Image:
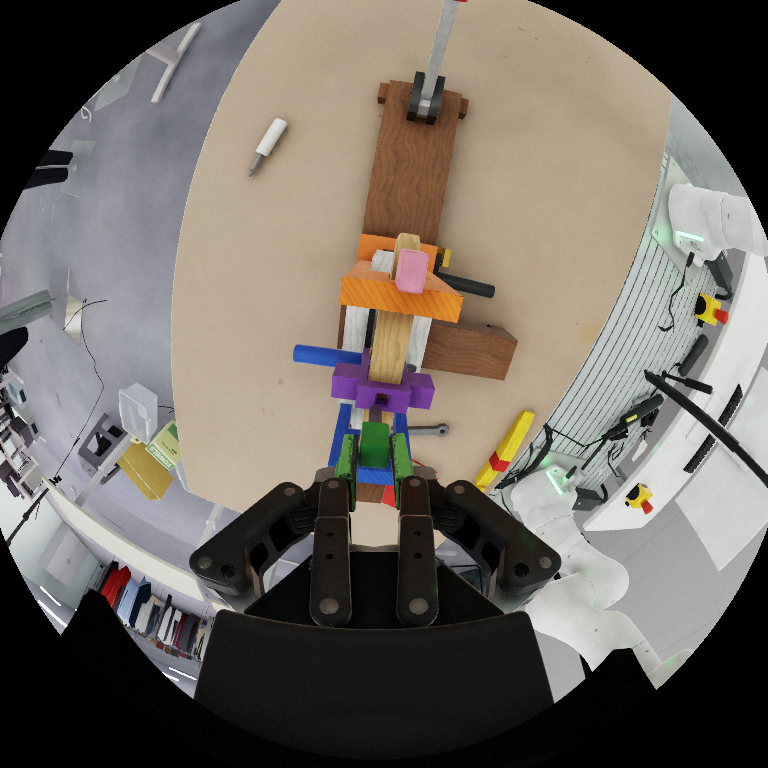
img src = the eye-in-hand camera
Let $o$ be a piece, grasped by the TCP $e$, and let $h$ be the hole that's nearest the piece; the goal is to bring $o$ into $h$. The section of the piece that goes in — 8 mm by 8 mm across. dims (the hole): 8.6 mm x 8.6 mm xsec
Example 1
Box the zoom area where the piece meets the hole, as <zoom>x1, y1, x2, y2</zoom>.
<zoom>330, 380, 430, 480</zoom>
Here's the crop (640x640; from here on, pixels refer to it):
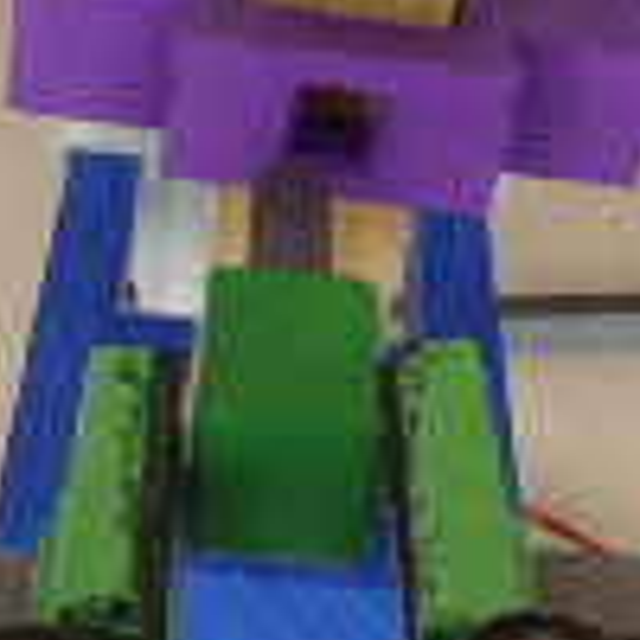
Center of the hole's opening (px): (337,129)
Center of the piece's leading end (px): (288,186)
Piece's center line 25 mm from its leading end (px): (286,317)
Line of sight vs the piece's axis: 30°
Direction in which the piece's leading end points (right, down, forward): [-0.02, -0.42, 0.91]
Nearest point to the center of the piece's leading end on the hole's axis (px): (337,134)
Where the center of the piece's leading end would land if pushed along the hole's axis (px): (289,180)
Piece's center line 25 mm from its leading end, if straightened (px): (282,334)
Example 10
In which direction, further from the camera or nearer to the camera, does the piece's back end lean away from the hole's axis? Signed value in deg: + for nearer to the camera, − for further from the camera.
5
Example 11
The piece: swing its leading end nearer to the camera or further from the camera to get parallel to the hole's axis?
Nearer
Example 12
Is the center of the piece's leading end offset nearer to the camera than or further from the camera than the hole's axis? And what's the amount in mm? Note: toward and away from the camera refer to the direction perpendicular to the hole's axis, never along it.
6.7 mm further
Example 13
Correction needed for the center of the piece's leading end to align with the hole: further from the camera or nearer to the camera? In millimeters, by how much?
6.7 mm nearer
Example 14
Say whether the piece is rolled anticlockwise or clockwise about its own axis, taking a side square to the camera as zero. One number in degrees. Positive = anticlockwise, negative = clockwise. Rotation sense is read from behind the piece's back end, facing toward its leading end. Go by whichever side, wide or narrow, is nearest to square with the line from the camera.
-5
